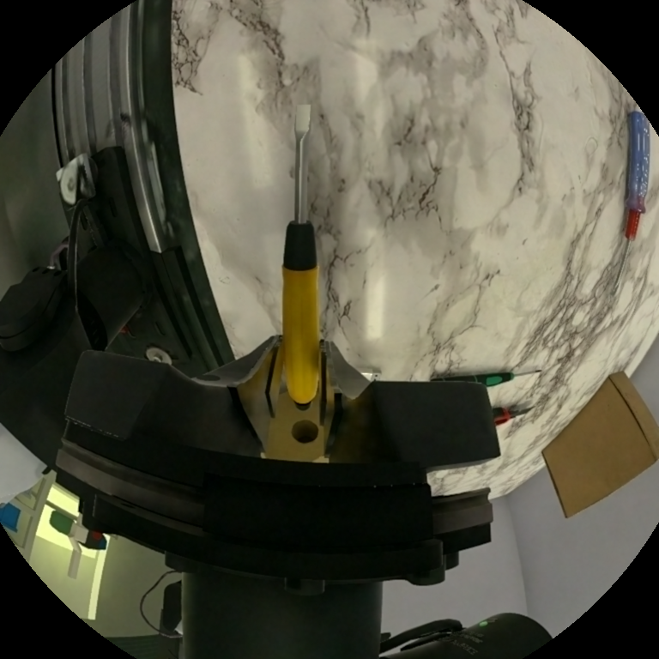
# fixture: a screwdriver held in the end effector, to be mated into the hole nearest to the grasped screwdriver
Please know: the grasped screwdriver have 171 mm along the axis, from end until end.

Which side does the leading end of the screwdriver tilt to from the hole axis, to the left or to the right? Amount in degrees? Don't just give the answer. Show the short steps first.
Leading end at x=303, y=406
50 mm back along its center line: x=301, y=353
If it were straight, that would be at x=301, y=354
The difference has a component of 0.1 px to the left
At about 1.8 px/mm, that's 0.1 / 1.8 = 0.1 mm
Its tail end leans asin(0.1 / 50) = 0° that way
Final answer: 0°
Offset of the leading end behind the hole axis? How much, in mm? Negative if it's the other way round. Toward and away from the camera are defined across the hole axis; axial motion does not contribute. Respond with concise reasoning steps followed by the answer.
Leading end at x=303, y=406, hole at x=305, y=431
Gap along the axis ≈ 41.2 mm
Pushed straight in, it lands at x=304, y=434
Its miss has a component of 3.5 px toward the viewer
Scale that way ≈ 1.05 px/mm
Offset = 3.5 / 1.05 = 3.3 mm
Final answer: -3.3
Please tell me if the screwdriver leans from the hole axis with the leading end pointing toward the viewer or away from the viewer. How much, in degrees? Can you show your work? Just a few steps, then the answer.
If it were straight, the screwdriver would be seen about 35° from end-on
It's seen about 36° from end-on
Its tail end leans 36 - 35 = 1° away from the viewer, so its leading end points toward the viewer
Final answer: 1° toward
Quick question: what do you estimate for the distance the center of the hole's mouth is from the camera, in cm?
22.1 cm
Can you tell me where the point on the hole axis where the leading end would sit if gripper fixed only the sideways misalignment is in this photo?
x=303, y=402
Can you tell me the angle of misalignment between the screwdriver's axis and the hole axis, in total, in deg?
1
